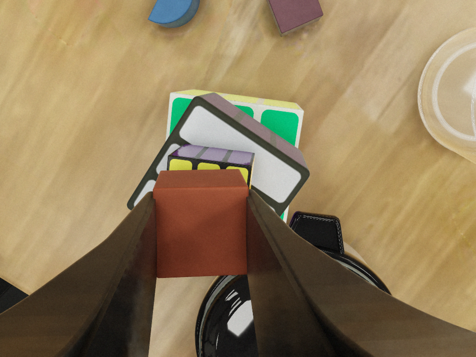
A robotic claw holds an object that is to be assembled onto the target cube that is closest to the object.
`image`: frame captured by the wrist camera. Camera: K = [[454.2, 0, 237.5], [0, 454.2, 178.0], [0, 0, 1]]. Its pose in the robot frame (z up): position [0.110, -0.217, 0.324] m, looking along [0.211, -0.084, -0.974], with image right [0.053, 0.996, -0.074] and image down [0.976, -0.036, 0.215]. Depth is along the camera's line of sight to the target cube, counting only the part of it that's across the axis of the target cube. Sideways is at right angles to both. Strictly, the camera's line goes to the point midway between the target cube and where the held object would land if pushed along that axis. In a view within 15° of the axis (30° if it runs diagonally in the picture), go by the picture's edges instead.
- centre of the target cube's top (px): [205, 201]
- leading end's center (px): [200, 207]
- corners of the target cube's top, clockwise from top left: [167, 154], [252, 165], [242, 246], [160, 235]
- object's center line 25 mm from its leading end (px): [202, 232]
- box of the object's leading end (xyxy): [159, 168, 240, 246]
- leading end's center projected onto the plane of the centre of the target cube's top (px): [204, 202]
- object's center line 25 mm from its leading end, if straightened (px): [186, 233]

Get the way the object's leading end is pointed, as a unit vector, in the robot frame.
[0.00, -0.16, -0.99]

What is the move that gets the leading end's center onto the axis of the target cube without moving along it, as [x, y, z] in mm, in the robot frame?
[-0.2, 0.5, 0.0]

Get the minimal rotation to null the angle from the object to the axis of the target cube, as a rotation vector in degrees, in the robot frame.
[9, 0, 0]

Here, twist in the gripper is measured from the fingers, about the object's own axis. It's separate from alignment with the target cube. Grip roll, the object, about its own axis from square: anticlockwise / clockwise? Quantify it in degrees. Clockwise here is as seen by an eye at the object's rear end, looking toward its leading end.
anticlockwise, 0.4 deg

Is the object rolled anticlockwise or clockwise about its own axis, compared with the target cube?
anticlockwise

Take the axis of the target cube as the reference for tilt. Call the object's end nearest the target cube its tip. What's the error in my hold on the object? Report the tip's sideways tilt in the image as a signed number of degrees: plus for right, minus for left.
-8.1°

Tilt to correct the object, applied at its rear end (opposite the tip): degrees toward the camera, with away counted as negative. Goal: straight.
-5.0°
